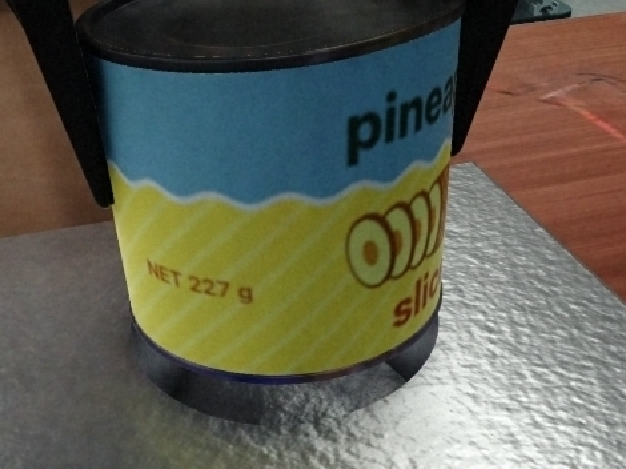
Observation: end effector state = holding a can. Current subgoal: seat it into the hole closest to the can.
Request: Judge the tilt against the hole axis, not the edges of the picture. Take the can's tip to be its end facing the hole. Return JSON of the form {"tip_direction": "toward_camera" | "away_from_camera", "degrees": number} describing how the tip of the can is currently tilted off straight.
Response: {"tip_direction": "toward_camera", "degrees": 4}
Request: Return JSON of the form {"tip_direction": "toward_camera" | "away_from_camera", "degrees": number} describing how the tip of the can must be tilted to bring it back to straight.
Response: {"tip_direction": "away_from_camera", "degrees": 4}
